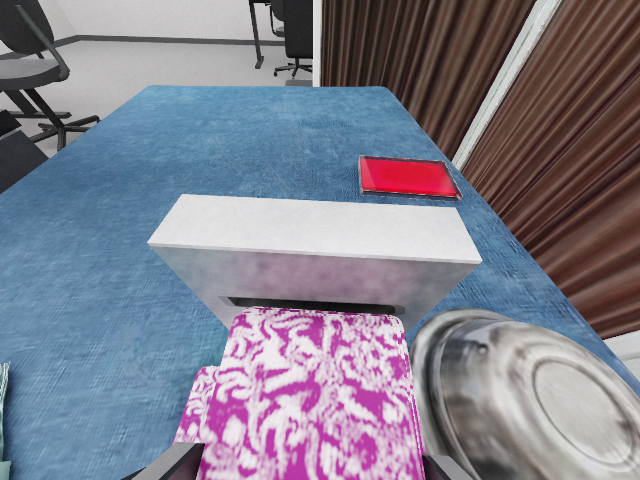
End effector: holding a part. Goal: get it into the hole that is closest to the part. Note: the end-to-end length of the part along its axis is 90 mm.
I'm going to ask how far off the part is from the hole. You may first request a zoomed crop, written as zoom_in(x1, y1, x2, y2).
zoom_in(130, 150, 460, 480)
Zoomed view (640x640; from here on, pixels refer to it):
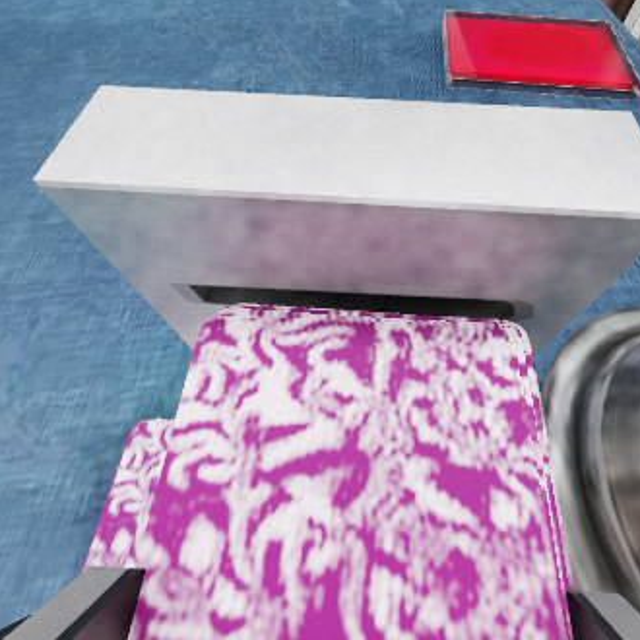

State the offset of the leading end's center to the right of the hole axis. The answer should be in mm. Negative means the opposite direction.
3.4

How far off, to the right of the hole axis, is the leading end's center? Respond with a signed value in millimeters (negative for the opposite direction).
3.4

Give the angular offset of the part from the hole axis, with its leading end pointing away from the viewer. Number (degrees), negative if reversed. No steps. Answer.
-2
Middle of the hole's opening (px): (354,302)
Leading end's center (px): (370,313)
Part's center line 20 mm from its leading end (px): (365,433)
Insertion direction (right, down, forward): [0.05, -0.77, 0.64]
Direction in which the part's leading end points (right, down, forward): [0.05, -0.79, 0.61]
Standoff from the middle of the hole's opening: 2.1 mm
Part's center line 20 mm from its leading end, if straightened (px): (364,432)
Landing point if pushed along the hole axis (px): (371,303)
